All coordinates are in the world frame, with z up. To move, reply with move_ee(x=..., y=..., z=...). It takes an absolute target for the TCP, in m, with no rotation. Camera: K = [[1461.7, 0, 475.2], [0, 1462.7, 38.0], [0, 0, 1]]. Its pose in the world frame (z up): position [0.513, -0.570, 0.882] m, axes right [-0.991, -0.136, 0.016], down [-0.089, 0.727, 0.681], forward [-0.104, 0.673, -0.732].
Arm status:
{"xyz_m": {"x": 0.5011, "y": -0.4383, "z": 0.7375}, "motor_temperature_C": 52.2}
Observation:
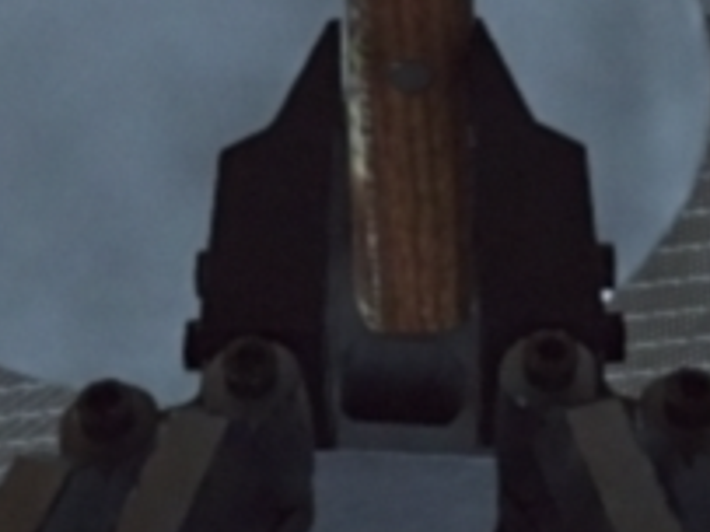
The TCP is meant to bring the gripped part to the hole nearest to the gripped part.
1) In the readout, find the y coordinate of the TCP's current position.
-0.4383 m
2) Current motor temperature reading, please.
52.2 C
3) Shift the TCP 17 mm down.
move_ee(x=0.5011, y=-0.4383, z=0.7205)
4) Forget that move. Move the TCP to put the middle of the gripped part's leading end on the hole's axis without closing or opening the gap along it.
move_ee(x=0.5009, y=-0.4383, z=0.7341)
